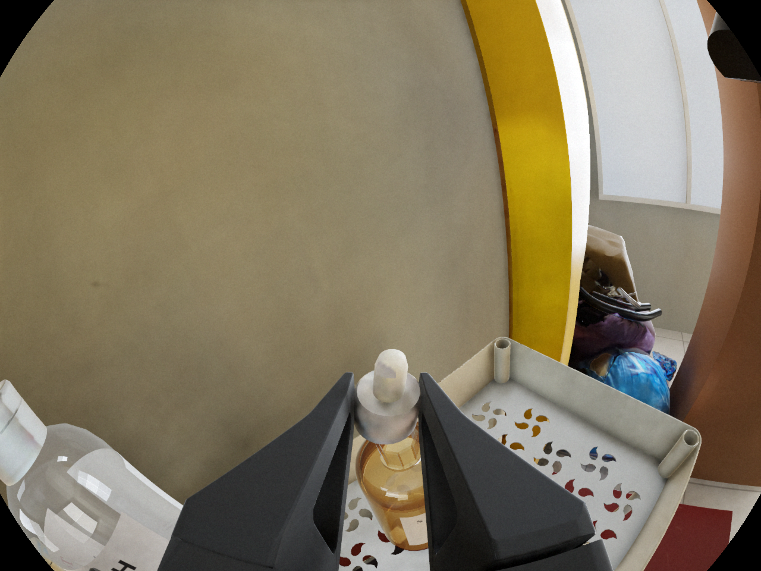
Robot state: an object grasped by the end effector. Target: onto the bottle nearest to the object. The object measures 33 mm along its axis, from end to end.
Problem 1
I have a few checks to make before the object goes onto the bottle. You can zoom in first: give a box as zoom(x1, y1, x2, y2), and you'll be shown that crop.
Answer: zoom(230, 350, 430, 550)
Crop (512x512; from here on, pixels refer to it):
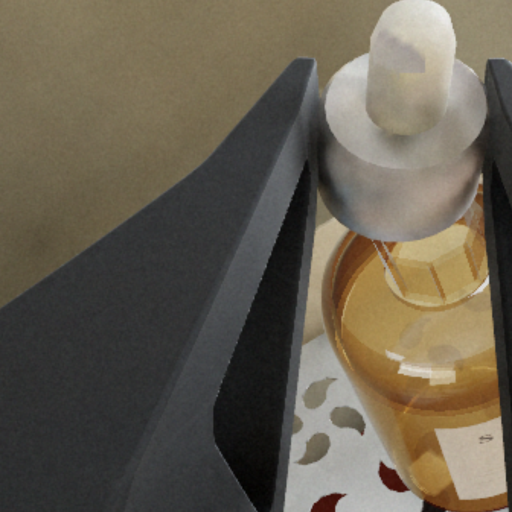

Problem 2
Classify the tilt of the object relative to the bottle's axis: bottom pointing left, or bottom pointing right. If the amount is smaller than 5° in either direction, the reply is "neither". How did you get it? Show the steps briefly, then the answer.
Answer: Bottom at x=398, y=173
30 mm back along its center line: x=397, y=39
If it were straight, that would be at x=347, y=28
The difference has a component of 43.9 px right
At about 8.03 px/mm, that's 43.9 / 8.03 = 5.5 mm
Its top leans asin(5.5 / 30) = 11° that way, so its bottom points left
Answer: left

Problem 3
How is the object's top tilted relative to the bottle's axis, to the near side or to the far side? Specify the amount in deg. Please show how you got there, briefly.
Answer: Bottom at x=398, y=173
30 mm back along its center line: x=397, y=39
If it were straight, that would be at x=347, y=28
The difference has a component of 21.2 px to the near side
At about 5.02 px/mm, that's 21.2 / 5.02 = 4.2 mm
Its top leans asin(4.2 / 30) = 8° that way, so its bottom points to the far side
Answer: near side, 8°

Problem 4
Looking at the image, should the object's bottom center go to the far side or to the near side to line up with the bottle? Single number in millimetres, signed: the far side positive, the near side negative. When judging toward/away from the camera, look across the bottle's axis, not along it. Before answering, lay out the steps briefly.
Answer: Bottom at x=398, y=173, bottle at x=425, y=221
Gap along the axis ≈ 19.3 mm
Pushed straight on, it lands at x=422, y=240
Its miss has a component of 17.4 px to the near side
Scale that way ≈ 4.61 px/mm
Offset = 17.4 / 4.61 = 3.8 mm
Answer: 3.8
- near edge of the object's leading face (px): x=419, y=240
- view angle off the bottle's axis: 36°
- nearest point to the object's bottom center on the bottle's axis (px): x=401, y=152
